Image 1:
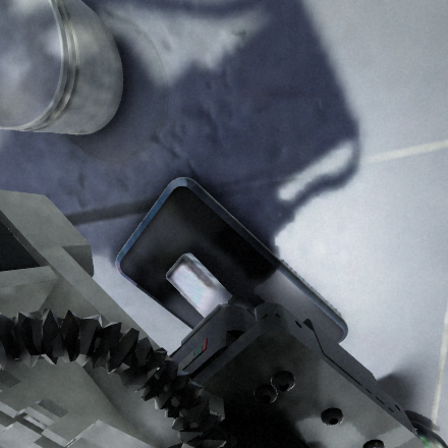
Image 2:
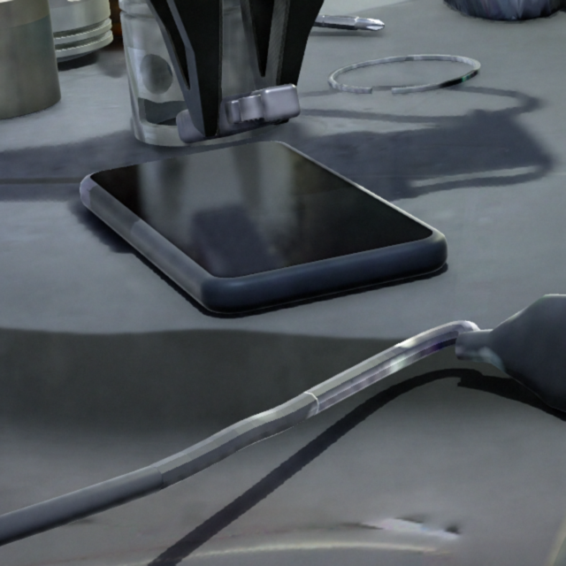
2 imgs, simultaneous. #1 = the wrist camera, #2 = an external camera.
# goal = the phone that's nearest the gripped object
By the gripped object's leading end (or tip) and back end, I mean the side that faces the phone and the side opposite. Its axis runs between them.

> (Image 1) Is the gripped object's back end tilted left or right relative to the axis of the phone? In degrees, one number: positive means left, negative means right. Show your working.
Leading end at (226, 309)
10 mm back along its center line: (221, 314)
If it were straight, that would be at (225, 317)
The difference has a component of 3.9 px left
At about 1.78 px/mm, that's 3.9 / 1.78 = 2.2 mm
Its back end leans asin(2.2 / 10) = 13° that way, so its leading end points right
So: 13

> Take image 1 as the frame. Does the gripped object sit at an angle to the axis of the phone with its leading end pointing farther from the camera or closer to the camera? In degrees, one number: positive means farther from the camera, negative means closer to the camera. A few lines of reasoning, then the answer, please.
Leading end at (226, 309)
10 mm back along its center line: (221, 314)
If it were straight, that would be at (225, 317)
The difference has a component of 2.5 px closer to the camera
At about 1.56 px/mm, that's 2.5 / 1.56 = 1.6 mm
Its back end leans asin(1.6 / 10) = 9° that way, so its leading end points farther from the camera
So: 9

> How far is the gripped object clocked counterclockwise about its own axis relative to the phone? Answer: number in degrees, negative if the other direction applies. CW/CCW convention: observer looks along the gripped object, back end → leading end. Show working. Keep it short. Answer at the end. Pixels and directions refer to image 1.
Across its leading end, its midline runs from (180, 262) to (271, 356)
Matched to the phone, that would run from (180, 263) to (272, 356)
So it's rolled about 1° clockwise
So: -1

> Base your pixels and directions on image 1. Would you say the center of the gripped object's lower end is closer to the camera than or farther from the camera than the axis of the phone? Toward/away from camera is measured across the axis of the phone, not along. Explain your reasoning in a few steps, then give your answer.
Image 1: leading end at (226, 309), phone at (234, 301)
Image 2: leading end at (238, 131), phone at (249, 202)
Let g be the gap along the axis, d the offset away from image 1's camera, and s the offset to the right in image 1
s ≈ -4.5 mm
In image 1 it looks 5.5 mm out along the axis: 0.44 g + 0.9 d + 0.02 s = 5.5
In image 2 it looks 22.6 mm out along the axis: 0.96 g - 0.21 d - 0.16 s = 22.6
Solving: g = 21.8 mm, d = -4.5 mm
So: Closer

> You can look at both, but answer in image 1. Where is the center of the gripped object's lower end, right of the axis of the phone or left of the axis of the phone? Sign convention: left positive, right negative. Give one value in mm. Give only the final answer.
4.5

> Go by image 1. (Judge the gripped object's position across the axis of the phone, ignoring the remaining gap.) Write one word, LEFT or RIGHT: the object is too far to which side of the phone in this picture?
LEFT
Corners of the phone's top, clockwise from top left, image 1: (179, 172), (354, 333), (274, 393), (109, 267)
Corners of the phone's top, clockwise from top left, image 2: (74, 173), (278, 135), (453, 235), (212, 285)
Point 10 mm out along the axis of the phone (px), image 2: (245, 172)
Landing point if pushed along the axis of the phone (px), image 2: (245, 197)
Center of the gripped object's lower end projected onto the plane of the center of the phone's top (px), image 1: (228, 294)

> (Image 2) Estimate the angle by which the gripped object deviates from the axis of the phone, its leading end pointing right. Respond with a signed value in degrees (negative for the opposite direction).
5
